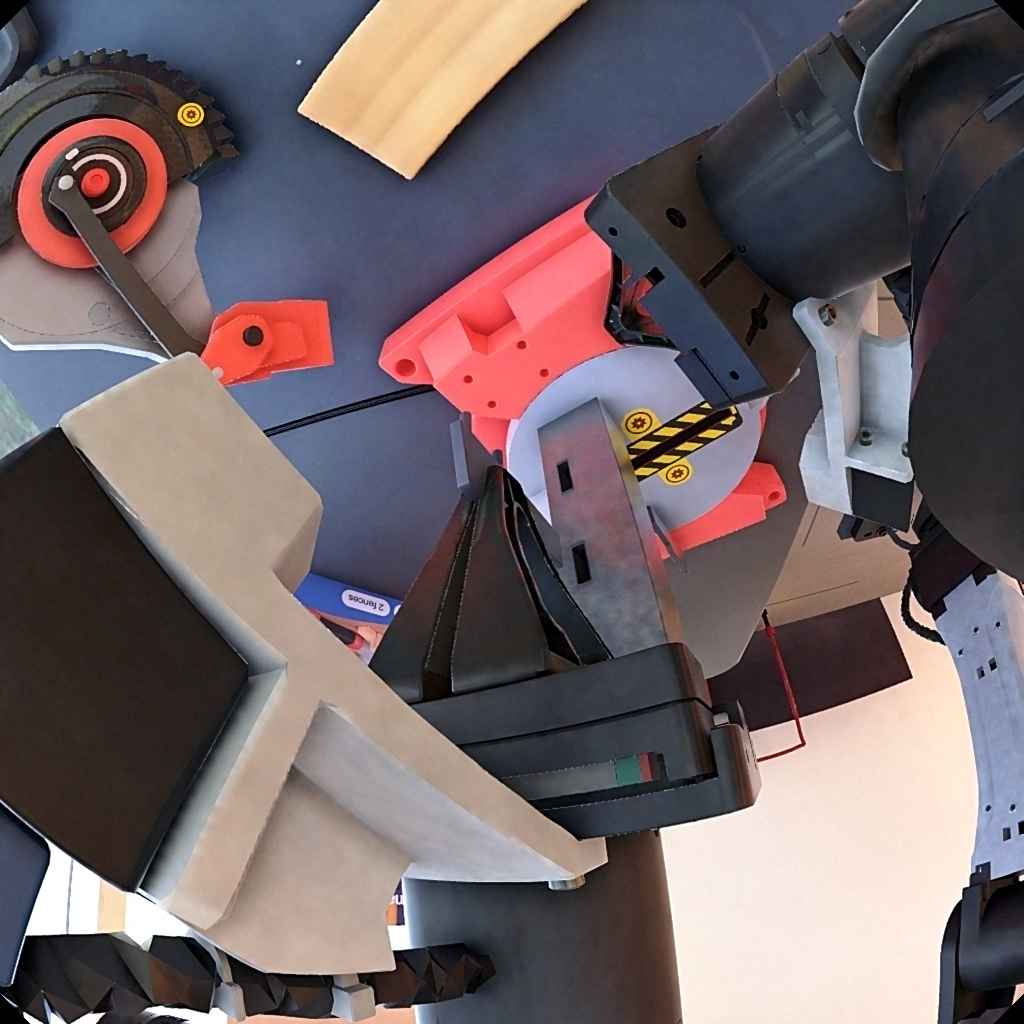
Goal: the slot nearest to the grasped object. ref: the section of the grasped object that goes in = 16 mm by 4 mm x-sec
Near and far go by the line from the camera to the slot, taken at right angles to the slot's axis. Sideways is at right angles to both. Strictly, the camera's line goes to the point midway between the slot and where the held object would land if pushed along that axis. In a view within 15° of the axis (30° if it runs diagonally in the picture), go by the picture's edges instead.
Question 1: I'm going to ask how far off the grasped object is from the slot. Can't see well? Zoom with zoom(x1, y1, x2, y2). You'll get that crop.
zoom(500, 520, 600, 620)
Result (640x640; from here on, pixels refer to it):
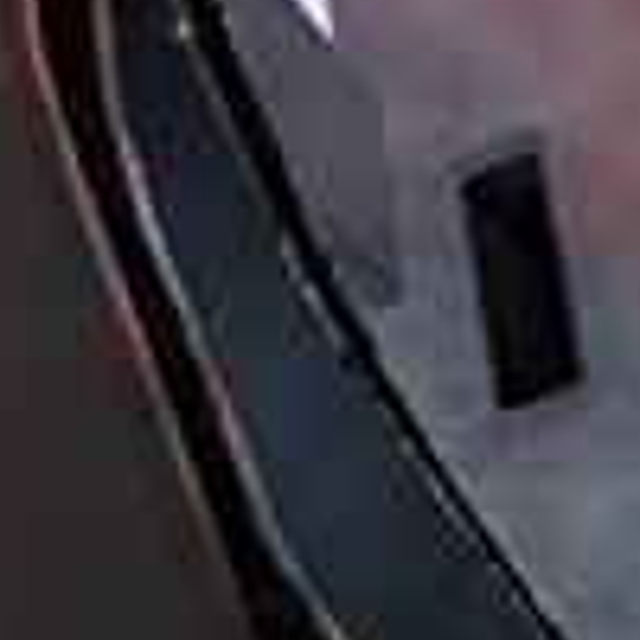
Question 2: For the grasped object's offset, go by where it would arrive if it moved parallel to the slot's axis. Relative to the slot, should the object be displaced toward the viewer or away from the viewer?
Toward the viewer
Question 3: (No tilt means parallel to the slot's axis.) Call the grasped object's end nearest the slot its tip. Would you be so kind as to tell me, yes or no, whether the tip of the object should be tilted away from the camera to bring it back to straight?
No
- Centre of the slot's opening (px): (519, 278)
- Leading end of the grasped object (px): (365, 209)
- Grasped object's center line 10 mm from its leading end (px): (289, 125)
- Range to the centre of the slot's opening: 18.7 cm
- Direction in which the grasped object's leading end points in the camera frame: [0.49, 0.53, 0.69]
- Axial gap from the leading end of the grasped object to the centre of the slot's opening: 12 mm
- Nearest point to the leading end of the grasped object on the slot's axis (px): (425, 187)
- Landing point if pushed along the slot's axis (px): (460, 298)
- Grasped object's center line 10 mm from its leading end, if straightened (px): (276, 125)
